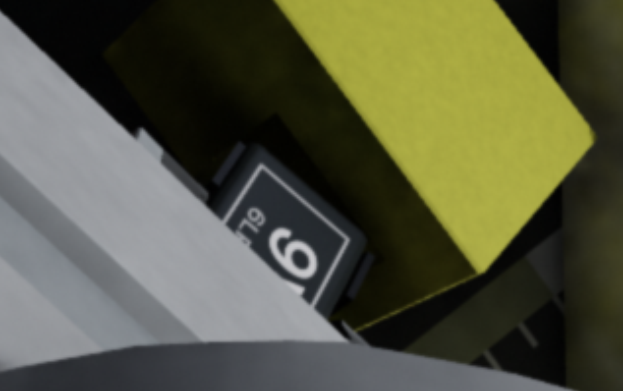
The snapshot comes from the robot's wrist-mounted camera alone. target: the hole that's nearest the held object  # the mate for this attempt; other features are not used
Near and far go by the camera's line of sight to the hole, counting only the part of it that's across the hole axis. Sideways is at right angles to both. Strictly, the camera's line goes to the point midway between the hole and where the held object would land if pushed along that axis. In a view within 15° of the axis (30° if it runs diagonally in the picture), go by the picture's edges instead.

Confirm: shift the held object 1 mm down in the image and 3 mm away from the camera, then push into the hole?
Not yet. Swing the held object's tail end 13° up in the image, pivoting on its leading end. Roll it 5° clockwise, as seen from its tail end. Then make that move, and slide it straight in.
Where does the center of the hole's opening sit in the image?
(292, 209)
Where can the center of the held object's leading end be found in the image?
(284, 208)
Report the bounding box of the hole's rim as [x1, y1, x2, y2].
[207, 112, 386, 300]
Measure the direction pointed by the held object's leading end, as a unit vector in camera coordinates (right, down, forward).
[0.44, -0.58, 0.69]
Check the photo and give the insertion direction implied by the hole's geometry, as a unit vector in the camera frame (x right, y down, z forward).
[0.60, -0.41, 0.69]
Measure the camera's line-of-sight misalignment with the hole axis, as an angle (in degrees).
46°
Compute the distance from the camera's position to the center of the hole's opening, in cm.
20.0 cm
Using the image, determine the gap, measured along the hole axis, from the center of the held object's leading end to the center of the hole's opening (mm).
4 mm
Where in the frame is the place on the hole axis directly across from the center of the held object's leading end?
(279, 221)
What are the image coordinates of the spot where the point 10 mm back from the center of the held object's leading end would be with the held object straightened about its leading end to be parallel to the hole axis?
(250, 236)
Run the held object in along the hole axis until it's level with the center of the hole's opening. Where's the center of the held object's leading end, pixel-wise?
(298, 196)
